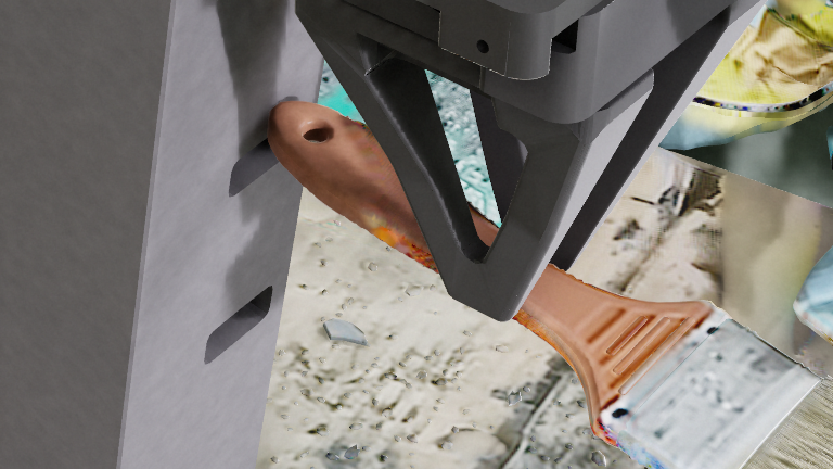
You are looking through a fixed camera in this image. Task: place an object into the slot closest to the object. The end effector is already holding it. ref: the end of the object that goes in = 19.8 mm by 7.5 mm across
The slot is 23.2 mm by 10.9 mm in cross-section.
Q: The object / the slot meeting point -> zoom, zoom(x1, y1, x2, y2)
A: zoom(160, 0, 410, 250)
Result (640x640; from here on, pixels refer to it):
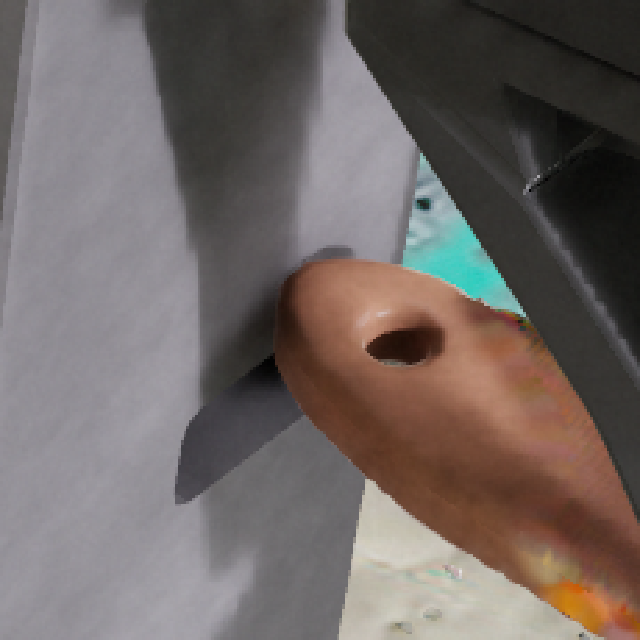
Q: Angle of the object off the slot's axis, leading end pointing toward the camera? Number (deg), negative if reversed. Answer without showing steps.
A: +0.9
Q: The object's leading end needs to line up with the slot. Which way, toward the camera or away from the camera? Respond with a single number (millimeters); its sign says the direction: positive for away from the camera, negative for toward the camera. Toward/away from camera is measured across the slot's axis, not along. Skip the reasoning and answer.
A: +9
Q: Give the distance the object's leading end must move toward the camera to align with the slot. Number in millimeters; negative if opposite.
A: -9
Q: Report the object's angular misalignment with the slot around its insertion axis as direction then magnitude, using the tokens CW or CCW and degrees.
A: CCW 5.1
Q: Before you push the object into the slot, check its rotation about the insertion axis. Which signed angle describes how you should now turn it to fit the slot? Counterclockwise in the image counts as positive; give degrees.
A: -5.1°
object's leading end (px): (288, 294)
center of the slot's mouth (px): (268, 400)
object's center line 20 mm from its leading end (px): (481, 420)
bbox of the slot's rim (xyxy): [174, 296, 360, 504]
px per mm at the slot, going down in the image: 12.2
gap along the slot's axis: 0 mm
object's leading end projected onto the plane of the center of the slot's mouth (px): (286, 292)
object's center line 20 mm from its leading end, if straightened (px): (481, 417)
